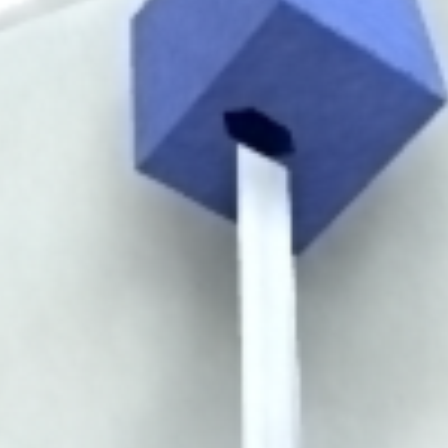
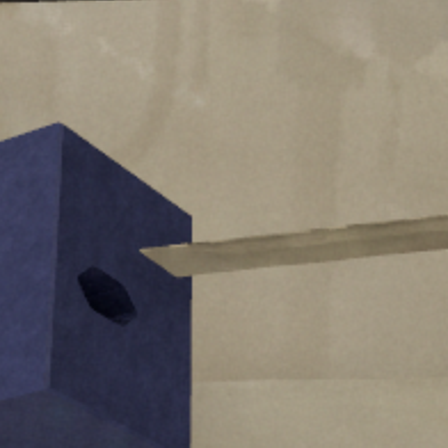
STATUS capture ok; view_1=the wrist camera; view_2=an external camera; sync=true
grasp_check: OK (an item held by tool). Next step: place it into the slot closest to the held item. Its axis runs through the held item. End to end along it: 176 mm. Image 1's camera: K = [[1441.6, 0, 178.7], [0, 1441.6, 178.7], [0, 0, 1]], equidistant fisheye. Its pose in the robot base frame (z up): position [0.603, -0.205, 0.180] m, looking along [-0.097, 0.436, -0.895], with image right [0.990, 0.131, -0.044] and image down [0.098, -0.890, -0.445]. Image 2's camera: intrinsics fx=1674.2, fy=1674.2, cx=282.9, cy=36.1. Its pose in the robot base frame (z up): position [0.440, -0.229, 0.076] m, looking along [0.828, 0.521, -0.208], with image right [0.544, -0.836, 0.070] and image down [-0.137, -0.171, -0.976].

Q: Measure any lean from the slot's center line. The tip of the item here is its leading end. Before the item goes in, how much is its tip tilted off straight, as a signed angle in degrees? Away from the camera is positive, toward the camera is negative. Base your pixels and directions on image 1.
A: -7°

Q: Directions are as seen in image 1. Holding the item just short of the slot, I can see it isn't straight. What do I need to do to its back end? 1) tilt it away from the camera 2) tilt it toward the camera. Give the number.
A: 2

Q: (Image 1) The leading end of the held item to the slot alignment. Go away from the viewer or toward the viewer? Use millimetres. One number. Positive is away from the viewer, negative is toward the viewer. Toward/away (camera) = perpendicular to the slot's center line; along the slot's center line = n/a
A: 2.3

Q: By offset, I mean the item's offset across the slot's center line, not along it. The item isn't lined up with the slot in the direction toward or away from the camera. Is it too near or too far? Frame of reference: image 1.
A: Too near

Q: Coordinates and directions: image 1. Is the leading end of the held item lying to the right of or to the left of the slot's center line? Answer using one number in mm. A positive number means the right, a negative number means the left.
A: -0.1

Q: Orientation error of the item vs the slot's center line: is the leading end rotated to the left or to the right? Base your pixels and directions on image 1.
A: Right

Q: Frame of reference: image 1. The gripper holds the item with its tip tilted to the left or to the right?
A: The tip is tilted to the right.
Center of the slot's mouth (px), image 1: [259, 133]
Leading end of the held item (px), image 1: [262, 156]
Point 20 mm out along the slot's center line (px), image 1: [272, 223]
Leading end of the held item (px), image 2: [158, 263]
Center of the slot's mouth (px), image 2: [107, 296]
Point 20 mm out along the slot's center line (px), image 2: [248, 257]
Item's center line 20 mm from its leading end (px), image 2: [305, 247]
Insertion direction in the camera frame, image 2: [-0.87, 0.29, 0.41]
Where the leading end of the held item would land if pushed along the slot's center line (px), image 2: [100, 279]
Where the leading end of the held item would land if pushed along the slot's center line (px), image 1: [257, 120]

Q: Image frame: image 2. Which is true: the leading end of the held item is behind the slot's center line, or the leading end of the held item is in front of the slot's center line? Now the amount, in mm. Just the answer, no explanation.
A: 0.6 mm in front
